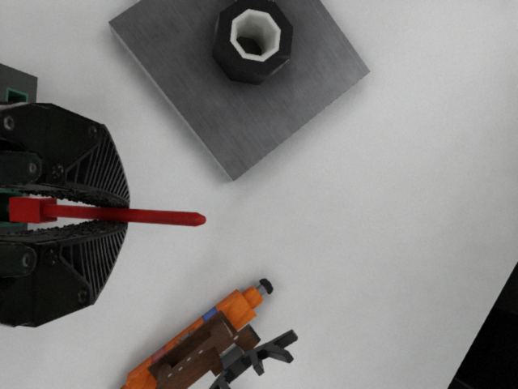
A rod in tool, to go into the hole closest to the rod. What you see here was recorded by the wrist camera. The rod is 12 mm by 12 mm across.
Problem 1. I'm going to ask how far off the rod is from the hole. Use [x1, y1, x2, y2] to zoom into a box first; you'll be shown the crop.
[0, 160, 100, 260]
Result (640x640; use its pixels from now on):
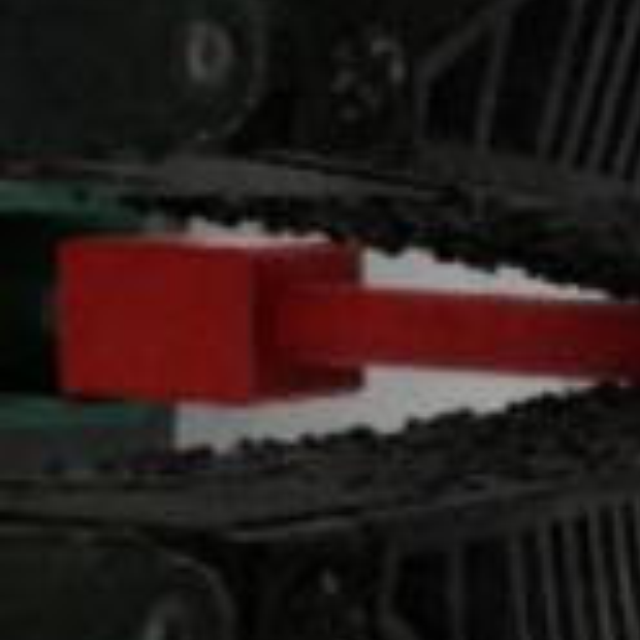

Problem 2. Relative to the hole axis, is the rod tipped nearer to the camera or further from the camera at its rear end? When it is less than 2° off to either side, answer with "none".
Nearer

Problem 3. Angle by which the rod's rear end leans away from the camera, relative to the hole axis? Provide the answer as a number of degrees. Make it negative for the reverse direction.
-4

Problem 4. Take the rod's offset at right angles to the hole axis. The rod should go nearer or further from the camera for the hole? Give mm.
Further, 4.7 mm.

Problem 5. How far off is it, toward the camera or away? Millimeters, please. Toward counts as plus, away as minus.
+4.7 mm

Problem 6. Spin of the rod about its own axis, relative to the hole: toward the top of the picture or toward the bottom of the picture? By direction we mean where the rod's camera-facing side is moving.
Down

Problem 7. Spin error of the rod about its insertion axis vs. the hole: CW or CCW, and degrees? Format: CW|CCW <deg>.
CCW 5

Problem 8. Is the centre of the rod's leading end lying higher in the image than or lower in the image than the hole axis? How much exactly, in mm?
0.1 mm higher
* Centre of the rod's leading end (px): [58, 307]
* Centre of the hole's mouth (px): [62, 308]
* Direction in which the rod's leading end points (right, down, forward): [-0.93, -0.03, 0.38]
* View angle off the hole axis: 43°
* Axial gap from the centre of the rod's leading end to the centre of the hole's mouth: 4.6 mm
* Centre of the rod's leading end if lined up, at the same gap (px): [106, 312]
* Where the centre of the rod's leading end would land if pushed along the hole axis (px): [13, 304]
